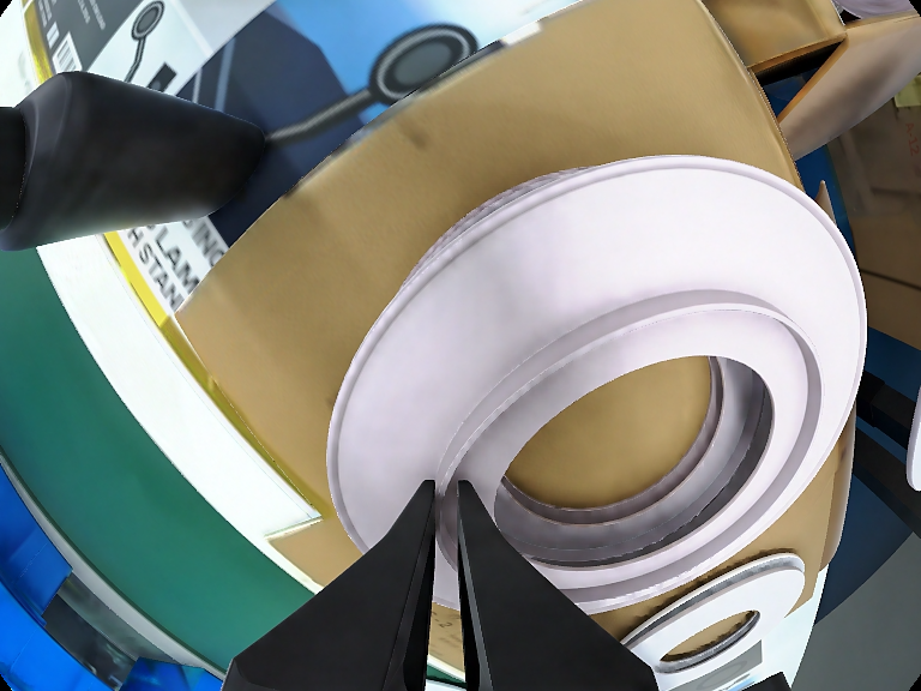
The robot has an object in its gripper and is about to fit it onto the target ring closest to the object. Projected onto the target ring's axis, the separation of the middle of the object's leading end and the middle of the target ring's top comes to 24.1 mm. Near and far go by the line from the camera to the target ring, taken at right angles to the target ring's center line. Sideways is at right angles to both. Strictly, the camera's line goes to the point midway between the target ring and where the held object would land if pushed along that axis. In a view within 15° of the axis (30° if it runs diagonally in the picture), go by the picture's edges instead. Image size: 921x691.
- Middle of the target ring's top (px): [627, 445]
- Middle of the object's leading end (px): [646, 486]
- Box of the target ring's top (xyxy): [444, 260, 765, 562]
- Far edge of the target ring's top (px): [678, 530]
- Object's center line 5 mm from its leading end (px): [651, 497]
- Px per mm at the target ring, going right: 2.6
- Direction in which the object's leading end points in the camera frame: [-0.02, -0.48, 0.88]
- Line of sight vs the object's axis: 56°
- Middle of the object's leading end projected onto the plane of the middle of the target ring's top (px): [621, 446]
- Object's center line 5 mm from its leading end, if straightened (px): [651, 496]

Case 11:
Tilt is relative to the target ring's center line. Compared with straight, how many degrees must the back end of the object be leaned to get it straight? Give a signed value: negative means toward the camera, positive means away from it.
-8°

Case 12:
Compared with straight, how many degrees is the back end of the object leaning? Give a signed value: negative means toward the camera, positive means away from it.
+8°

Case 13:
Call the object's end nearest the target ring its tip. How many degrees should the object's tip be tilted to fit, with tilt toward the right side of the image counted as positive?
-5°

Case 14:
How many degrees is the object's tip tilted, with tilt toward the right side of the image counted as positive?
5°
